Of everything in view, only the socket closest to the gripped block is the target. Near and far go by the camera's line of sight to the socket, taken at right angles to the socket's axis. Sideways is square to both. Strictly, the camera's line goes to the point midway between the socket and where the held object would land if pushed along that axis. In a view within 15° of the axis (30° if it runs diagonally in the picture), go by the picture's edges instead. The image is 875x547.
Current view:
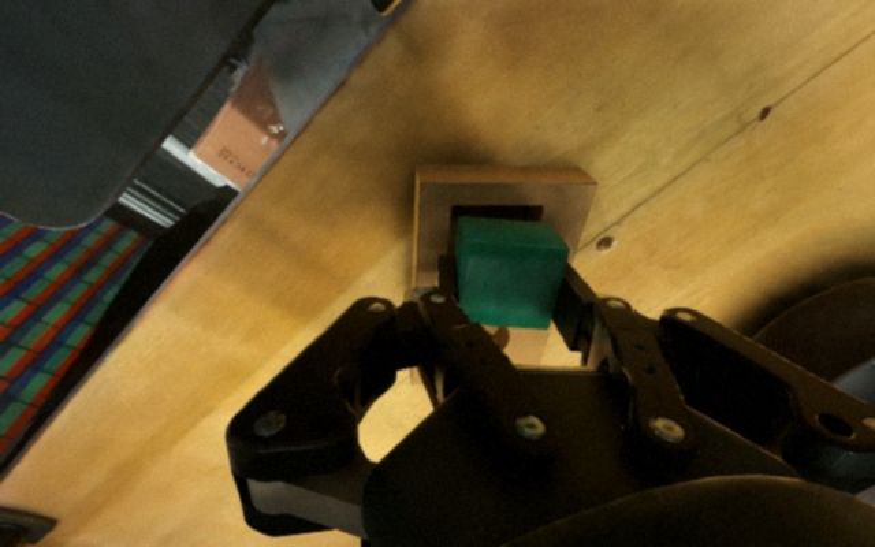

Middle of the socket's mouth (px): (492, 244)
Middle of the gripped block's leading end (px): (498, 258)
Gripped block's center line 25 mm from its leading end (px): (508, 287)
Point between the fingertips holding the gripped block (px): (498, 275)
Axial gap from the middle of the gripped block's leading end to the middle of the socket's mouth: 11 mm
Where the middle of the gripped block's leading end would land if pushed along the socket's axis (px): (492, 245)
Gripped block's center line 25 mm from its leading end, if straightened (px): (514, 293)
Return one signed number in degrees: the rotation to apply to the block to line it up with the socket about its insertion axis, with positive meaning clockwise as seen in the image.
-2
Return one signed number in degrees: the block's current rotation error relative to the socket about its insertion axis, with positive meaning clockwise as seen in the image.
2
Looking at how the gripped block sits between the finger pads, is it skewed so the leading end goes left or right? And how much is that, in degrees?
0°
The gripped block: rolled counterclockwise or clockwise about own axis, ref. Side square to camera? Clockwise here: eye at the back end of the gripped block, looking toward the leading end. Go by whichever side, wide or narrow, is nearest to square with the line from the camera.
Clockwise
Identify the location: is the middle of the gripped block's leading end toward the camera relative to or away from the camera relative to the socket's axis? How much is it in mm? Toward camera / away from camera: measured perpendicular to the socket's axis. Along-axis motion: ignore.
Away, 1 mm
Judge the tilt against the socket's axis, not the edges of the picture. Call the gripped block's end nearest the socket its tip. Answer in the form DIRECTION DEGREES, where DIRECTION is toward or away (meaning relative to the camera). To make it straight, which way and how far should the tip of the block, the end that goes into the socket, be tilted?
toward 10
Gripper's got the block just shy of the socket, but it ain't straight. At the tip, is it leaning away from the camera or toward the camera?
Away
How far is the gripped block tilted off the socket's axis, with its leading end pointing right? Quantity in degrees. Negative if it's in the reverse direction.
2
